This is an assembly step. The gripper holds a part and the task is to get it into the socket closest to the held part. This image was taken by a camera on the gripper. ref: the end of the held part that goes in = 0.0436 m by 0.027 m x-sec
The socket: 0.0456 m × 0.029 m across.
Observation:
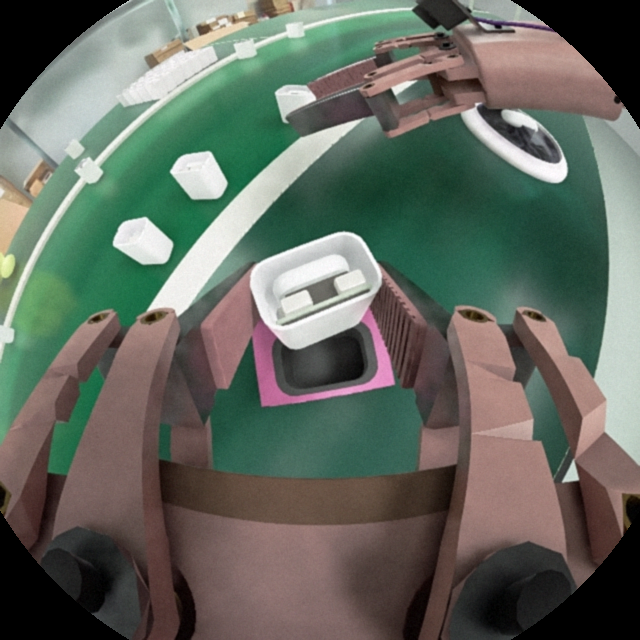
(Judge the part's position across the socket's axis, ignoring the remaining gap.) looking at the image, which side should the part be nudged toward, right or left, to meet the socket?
right
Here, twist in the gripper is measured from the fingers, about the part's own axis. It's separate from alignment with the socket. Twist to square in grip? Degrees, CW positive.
+23°
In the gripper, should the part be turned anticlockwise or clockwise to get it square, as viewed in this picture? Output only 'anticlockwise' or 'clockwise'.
clockwise
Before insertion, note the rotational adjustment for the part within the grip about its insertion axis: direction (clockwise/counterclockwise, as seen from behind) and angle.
Clockwise, 23°
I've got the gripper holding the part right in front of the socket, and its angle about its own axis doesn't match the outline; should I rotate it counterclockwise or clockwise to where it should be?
Rotate it 13° clockwise.
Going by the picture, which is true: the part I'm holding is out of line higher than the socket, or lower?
higher
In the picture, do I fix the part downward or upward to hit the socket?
Fix it downward in the picture.
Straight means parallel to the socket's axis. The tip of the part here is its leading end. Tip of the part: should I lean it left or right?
Right.
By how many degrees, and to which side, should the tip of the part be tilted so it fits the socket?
5° to the right
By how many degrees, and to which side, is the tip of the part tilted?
5° to the left
